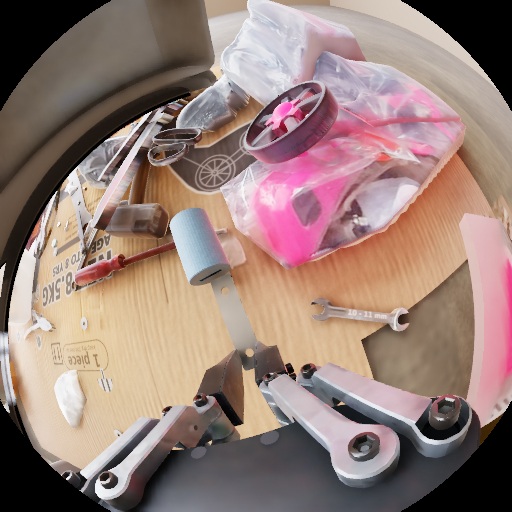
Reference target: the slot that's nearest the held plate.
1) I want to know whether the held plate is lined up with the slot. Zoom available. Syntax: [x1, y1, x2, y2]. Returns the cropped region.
[150, 250, 260, 360]
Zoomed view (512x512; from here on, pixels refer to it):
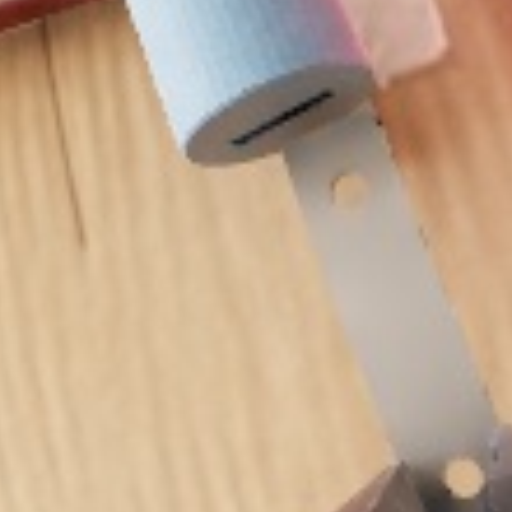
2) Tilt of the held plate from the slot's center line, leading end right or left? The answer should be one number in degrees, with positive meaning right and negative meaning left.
4
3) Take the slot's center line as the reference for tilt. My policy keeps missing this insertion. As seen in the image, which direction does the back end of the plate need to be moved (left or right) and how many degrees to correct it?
Right, 4 degrees
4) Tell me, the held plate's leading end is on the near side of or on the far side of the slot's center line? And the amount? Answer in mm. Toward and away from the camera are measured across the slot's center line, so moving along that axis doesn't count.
Hard to tell from this view: somewhere between 4.0 mm to the near side and 6.0 mm to the far side. I'd look again from closer, or from another side.
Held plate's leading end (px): (325, 127)
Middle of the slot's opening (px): (281, 119)
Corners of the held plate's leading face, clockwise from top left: (279, 146), (370, 105), (373, 108), (282, 148)
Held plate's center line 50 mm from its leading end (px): (445, 433)
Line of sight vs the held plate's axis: 71 deg
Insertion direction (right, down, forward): [-0.44, -0.84, 0.31]
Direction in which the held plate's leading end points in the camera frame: [-0.38, -0.85, 0.36]
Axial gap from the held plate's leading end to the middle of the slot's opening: 3.5 mm
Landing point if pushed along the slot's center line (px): (317, 107)
